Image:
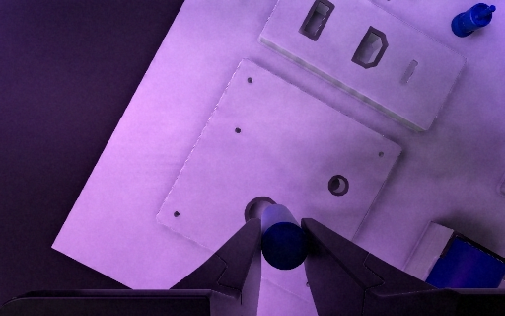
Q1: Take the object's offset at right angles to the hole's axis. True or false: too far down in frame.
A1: False

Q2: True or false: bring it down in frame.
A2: True

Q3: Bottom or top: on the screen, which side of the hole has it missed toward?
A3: top

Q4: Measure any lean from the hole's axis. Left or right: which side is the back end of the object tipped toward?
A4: Left

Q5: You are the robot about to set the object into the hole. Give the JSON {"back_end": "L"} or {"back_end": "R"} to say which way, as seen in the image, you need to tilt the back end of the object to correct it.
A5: {"back_end": "R"}

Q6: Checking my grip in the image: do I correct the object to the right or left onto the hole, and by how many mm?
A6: Left, 6 mm

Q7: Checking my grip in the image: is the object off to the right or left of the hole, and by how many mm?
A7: Right, 6 mm

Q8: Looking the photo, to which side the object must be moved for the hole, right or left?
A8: Left

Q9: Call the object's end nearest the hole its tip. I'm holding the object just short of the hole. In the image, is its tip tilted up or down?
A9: Down

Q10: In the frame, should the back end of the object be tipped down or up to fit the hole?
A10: down
